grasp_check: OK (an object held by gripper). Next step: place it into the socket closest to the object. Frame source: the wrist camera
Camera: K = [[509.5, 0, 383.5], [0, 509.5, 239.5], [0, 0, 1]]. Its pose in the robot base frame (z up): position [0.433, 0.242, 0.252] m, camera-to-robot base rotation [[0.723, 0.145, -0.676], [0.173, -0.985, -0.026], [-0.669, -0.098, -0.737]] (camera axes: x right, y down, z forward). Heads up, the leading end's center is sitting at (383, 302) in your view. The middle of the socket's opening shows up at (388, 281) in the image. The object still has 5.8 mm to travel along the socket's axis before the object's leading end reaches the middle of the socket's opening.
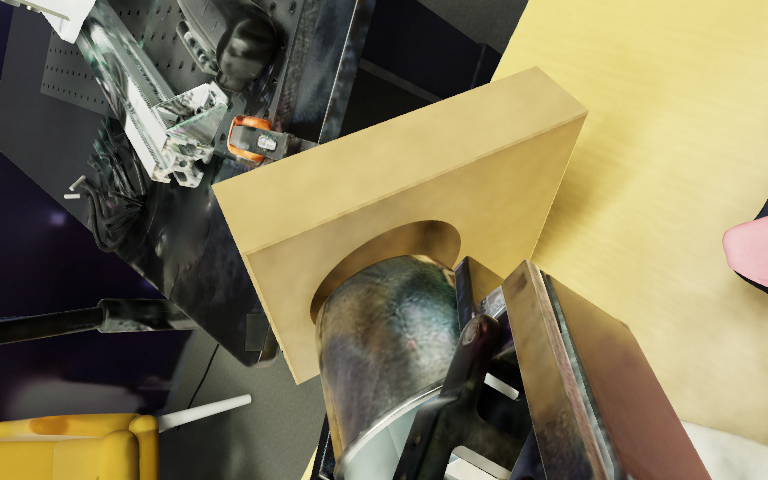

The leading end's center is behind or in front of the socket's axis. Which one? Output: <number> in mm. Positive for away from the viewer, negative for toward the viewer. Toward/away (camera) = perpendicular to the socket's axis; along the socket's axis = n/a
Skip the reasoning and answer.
1.3

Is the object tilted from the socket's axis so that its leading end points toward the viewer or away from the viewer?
Away

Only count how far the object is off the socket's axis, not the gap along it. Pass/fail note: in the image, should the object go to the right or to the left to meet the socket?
To the right

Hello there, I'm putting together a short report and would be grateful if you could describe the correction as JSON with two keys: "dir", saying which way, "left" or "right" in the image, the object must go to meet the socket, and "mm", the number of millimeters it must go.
{"dir": "right", "mm": 6.3}
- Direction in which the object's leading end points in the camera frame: [-0.39, -0.70, 0.60]

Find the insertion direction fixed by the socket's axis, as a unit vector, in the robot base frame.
[-0.80, 0.61, 0.00]
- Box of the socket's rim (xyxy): [310, 220, 460, 333]

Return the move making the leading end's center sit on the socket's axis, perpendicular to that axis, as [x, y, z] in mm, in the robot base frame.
[3.6, 4.7, -2.4]
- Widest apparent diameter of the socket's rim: 171 px
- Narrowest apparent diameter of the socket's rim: 79 px

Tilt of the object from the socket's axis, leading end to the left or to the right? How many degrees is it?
Right, 4°
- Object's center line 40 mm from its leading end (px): (427, 390)

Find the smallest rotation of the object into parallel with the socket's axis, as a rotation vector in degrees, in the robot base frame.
[4, 5, 0]
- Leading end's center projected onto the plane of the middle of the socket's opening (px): (376, 291)
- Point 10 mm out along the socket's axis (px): (401, 300)
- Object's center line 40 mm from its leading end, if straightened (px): (435, 389)
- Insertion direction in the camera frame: [-0.47, -0.71, 0.52]
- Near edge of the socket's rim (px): (366, 242)
